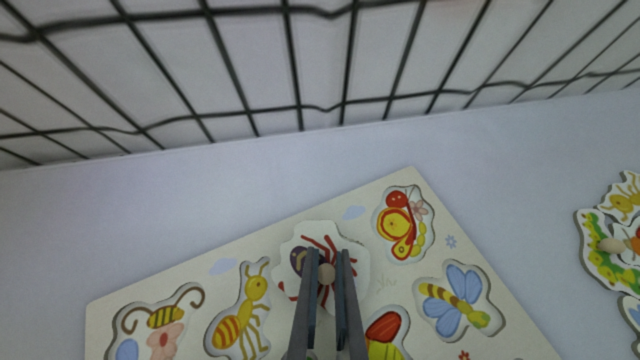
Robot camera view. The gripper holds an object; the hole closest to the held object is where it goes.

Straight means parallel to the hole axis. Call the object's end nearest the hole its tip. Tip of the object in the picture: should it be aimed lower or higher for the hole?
lower
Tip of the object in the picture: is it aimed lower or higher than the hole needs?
higher
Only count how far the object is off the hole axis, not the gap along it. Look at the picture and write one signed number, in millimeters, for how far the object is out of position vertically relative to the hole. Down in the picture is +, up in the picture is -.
+7.4 mm
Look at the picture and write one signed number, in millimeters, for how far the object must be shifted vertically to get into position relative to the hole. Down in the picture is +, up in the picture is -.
-7.4 mm
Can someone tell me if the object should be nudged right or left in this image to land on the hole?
It should be nudged right.
